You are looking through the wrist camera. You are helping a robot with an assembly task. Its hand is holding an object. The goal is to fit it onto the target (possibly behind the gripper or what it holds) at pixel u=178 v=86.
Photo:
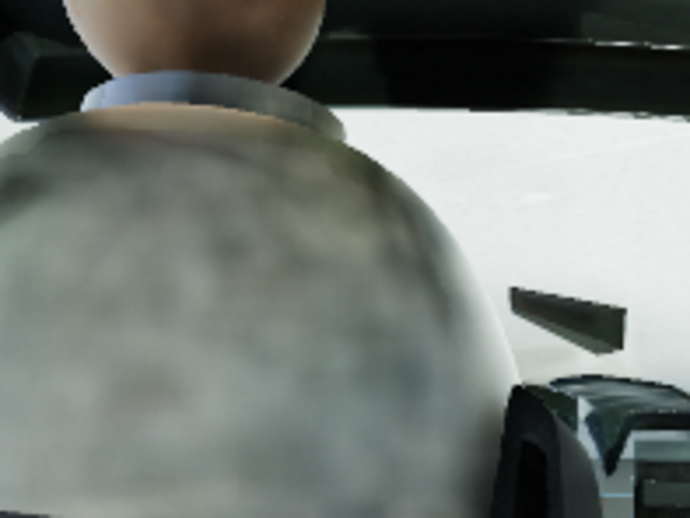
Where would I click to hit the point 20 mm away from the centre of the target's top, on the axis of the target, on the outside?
[159, 199]
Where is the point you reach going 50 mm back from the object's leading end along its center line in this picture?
[178, 422]
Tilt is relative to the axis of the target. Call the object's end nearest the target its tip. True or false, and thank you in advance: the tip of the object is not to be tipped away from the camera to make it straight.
False
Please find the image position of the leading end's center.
[213, 124]
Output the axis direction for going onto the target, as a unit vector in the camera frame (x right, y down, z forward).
[0.04, -0.99, 0.15]
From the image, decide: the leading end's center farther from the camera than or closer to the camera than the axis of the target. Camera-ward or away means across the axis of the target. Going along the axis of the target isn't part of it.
farther
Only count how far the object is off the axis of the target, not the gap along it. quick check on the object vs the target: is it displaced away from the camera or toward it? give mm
away from the camera, 6.5 mm
